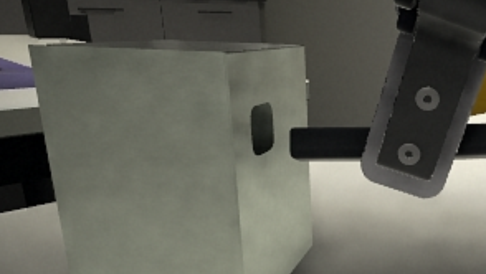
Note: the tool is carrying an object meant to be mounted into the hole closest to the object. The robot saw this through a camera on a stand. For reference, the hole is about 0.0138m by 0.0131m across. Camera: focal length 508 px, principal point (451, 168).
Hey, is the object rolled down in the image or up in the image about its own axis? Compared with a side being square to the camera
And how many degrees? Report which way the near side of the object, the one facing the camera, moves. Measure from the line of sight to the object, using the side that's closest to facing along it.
9° up
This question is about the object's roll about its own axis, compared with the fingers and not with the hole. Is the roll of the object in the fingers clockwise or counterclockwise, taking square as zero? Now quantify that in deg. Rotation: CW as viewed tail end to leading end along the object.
27° clockwise
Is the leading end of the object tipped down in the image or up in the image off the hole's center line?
Down
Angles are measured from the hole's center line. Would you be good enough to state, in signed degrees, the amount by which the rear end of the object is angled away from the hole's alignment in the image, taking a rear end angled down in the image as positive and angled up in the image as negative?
-4°
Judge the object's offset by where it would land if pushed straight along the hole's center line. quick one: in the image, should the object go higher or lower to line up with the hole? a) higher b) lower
a
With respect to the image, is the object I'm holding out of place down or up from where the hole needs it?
down
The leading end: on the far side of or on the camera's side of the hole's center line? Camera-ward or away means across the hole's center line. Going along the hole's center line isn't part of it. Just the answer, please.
Far side
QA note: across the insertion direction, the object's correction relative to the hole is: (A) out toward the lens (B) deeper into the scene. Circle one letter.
A
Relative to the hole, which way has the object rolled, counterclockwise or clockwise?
Clockwise
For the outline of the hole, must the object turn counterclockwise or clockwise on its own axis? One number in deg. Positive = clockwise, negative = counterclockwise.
-21
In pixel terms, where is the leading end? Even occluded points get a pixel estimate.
(294, 145)
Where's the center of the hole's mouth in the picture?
(262, 128)
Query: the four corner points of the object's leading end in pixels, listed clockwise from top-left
(288, 126), (300, 132), (299, 162), (287, 158)
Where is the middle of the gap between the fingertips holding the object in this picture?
(404, 170)
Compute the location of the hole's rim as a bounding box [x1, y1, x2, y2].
[250, 102, 273, 155]
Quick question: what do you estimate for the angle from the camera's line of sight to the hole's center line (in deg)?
67
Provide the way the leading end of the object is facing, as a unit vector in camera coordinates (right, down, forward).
[-1.00, 0.02, 0.05]
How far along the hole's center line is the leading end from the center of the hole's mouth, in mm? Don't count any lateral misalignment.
6.4 mm
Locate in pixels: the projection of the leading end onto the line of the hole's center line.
(287, 130)
